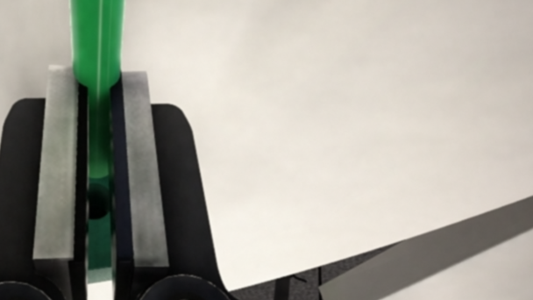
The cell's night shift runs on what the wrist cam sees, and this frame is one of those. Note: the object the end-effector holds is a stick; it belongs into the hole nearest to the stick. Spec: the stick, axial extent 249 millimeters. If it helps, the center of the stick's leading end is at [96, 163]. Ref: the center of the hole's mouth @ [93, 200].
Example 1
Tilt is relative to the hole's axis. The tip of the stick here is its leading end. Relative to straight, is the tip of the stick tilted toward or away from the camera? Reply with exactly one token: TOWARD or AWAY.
TOWARD
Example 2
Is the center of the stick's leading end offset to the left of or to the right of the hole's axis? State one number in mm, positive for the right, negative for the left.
0
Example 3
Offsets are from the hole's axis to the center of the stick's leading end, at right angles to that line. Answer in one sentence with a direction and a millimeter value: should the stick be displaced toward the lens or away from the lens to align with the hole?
It should be displaced 2 mm toward the lens.
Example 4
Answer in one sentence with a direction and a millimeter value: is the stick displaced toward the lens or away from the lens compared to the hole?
It is displaced 2 mm away from the lens.
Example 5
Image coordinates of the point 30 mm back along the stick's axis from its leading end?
[99, 55]
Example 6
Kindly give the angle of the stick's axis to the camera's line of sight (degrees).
36 deg
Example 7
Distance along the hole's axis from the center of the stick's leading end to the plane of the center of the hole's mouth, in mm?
Unclear when looking along the axis: roughly 19 to 32 mm. A look from the side would settle it.
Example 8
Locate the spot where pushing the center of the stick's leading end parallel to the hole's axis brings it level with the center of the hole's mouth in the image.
[95, 191]
